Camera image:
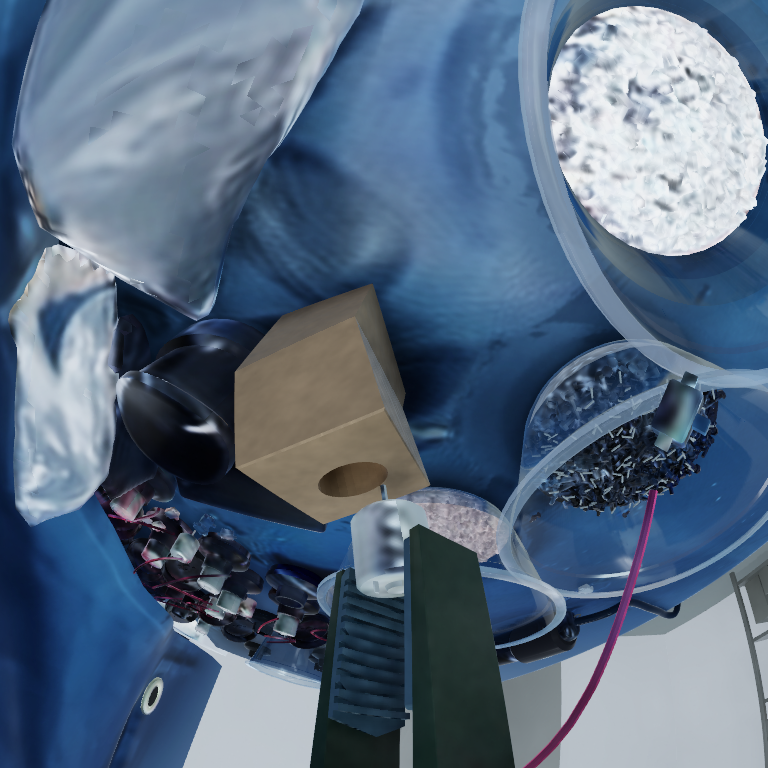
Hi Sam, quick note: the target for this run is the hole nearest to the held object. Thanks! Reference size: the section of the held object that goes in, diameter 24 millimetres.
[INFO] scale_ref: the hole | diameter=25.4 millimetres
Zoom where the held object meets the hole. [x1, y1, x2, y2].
[240, 380, 540, 680]
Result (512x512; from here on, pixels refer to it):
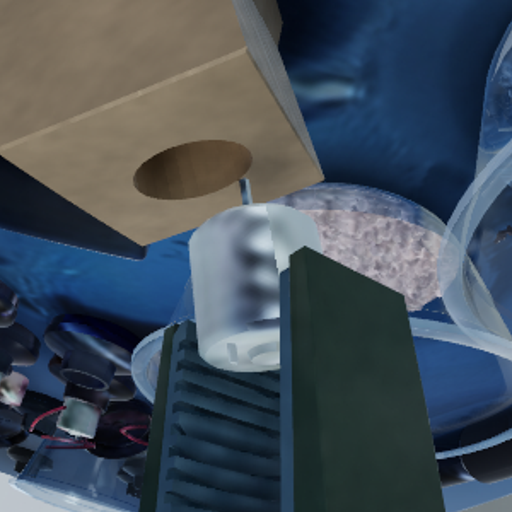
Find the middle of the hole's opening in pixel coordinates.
(193, 172)
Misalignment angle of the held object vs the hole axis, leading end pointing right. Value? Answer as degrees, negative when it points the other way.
6.3
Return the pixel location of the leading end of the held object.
(244, 180)
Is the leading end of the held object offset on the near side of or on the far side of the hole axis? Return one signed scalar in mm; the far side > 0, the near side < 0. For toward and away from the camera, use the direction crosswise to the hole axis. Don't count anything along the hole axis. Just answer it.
-4
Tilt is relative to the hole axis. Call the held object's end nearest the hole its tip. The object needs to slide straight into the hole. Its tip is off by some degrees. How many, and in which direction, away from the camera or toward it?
9.9 degrees, away from the camera.
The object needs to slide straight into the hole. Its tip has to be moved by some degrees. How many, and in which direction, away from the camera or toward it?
9.9 degrees, toward the camera.
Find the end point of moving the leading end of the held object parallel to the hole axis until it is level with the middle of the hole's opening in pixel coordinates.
(235, 152)
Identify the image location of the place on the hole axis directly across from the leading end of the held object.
(200, 200)
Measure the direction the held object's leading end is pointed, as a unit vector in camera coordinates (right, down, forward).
[-0.13, -0.63, 0.77]
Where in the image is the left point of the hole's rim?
(134, 186)
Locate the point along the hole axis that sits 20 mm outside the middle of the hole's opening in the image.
(215, 260)
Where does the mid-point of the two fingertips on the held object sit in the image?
(280, 321)
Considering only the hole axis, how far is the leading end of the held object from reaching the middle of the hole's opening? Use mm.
7 mm
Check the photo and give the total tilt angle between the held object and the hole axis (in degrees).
11.7
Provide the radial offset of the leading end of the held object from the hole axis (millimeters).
10
